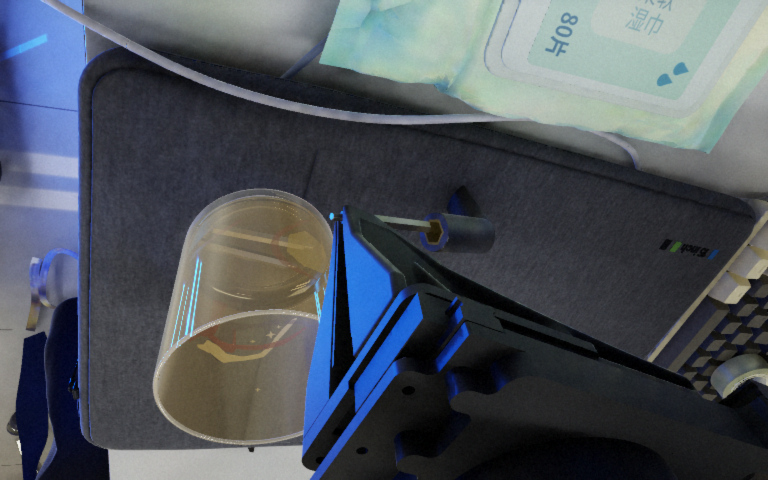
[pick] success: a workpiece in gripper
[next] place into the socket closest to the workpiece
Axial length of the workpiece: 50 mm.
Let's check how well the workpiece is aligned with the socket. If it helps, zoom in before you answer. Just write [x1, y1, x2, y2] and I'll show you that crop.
[340, 170, 440, 270]
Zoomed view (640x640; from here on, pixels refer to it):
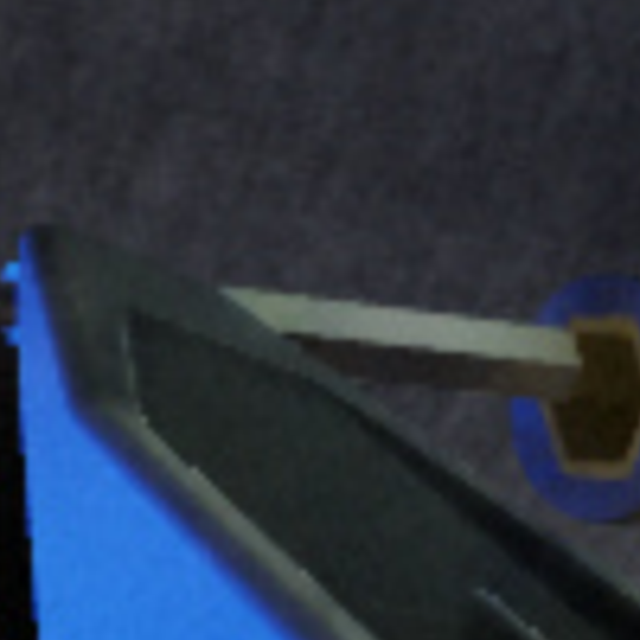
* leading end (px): (554, 365)
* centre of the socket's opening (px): (598, 397)
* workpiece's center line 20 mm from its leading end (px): (333, 340)
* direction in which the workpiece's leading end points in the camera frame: [0.76, 0.06, 0.65]
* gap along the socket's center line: 3 mm
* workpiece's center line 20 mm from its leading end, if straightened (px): (335, 344)
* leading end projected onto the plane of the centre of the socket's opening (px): (585, 368)
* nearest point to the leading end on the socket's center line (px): (568, 394)
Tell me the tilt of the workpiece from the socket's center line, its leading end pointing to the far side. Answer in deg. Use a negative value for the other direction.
-1
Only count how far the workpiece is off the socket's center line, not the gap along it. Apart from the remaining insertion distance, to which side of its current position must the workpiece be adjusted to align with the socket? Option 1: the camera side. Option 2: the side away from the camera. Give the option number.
1
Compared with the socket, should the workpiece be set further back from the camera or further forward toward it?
Further forward
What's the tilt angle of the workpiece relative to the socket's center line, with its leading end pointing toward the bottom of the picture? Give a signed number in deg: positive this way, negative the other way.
+1
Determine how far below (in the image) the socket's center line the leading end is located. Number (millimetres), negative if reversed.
-2
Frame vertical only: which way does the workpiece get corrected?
Toward the bottom
